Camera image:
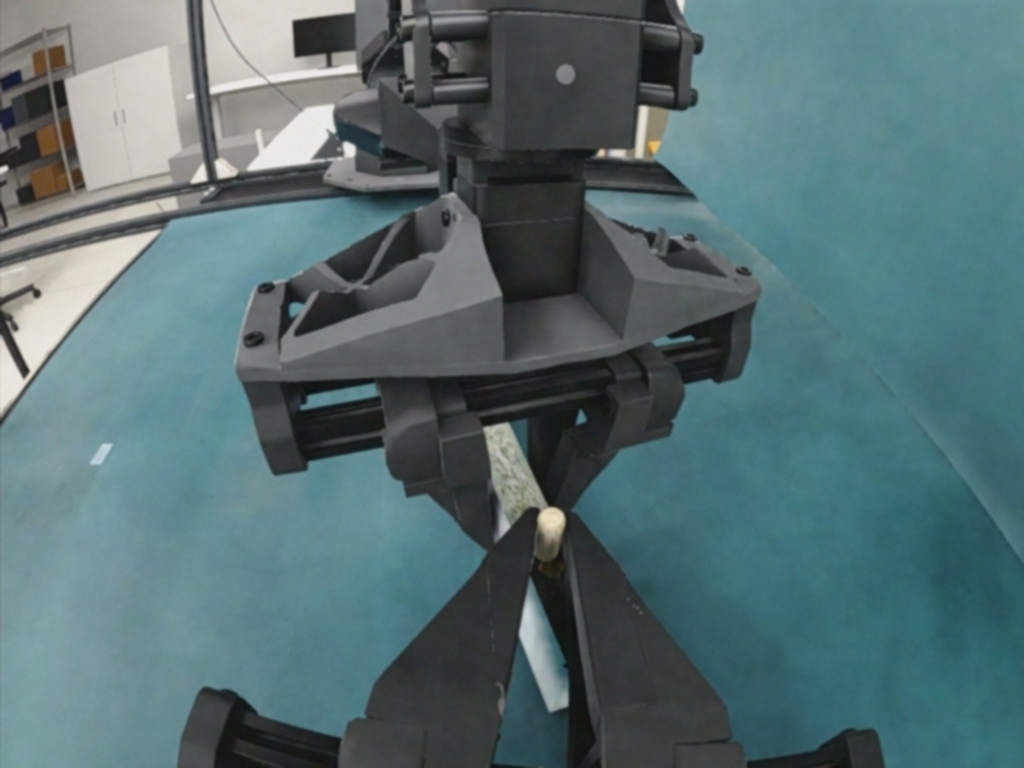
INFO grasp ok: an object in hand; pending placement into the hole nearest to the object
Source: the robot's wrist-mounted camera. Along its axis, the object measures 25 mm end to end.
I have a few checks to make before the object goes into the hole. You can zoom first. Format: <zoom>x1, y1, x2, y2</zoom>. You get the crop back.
<zoom>470, 490, 590, 610</zoom>
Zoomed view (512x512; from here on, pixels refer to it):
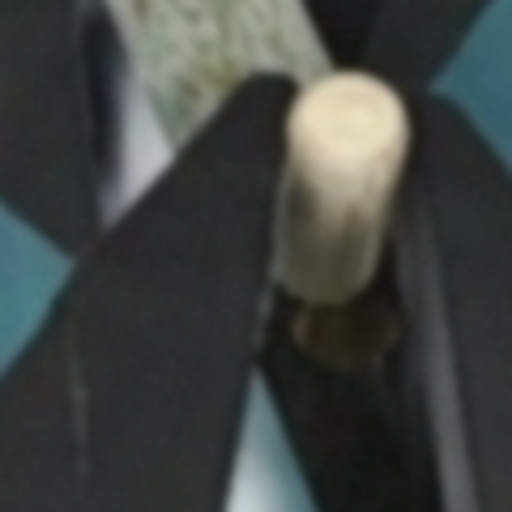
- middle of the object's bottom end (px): (319, 267)
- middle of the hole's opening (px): (347, 324)
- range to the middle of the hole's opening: 16.8 cm
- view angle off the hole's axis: 31°
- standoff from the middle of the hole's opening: 1 mm
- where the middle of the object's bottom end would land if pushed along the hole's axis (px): (318, 277)
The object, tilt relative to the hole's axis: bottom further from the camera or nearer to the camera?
further
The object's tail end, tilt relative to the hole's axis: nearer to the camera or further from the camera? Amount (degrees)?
7° nearer
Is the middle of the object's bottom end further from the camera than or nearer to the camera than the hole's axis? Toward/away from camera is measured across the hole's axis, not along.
further
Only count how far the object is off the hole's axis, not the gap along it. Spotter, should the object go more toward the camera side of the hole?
Yes
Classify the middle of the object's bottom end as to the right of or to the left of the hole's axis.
left
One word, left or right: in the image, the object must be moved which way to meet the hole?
right
